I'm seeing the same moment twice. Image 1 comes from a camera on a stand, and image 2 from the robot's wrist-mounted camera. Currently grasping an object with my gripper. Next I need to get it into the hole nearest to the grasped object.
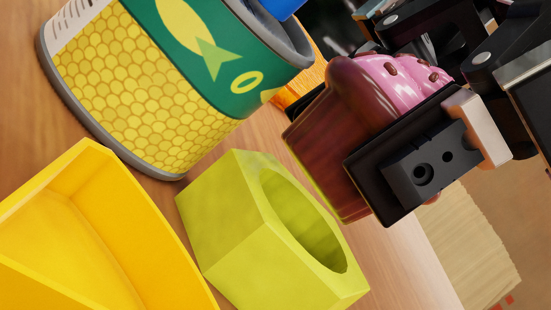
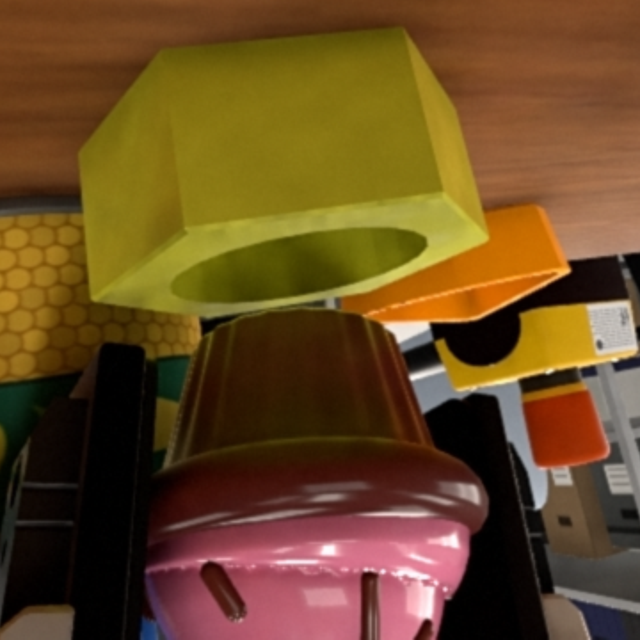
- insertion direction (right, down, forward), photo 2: [-0.19, -0.94, 0.30]
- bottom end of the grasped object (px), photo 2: (296, 350)
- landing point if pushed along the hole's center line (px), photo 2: (285, 285)
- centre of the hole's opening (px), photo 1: (303, 219)
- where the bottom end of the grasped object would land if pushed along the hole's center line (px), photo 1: (284, 203)
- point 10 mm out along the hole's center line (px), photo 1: (328, 199)
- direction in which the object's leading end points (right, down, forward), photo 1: [-0.82, 0.58, -0.03]
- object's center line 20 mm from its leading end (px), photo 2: (302, 477)
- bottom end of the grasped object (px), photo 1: (311, 181)
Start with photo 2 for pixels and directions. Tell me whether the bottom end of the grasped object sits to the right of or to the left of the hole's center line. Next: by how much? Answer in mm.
2.9 mm left
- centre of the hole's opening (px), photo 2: (301, 270)
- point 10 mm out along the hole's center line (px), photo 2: (312, 333)
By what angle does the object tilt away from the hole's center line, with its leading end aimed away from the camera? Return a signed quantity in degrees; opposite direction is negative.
16
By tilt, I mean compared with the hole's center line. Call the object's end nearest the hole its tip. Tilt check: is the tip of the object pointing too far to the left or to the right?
right
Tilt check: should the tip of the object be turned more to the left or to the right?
left
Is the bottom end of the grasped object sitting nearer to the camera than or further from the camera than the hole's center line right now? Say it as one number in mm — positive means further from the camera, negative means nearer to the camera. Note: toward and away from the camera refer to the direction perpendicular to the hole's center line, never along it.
8.7
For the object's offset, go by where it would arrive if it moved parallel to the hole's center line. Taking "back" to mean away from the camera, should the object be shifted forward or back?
forward
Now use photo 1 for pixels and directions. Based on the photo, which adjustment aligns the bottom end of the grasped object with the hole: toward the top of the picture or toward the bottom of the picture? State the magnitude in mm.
7.5 mm down
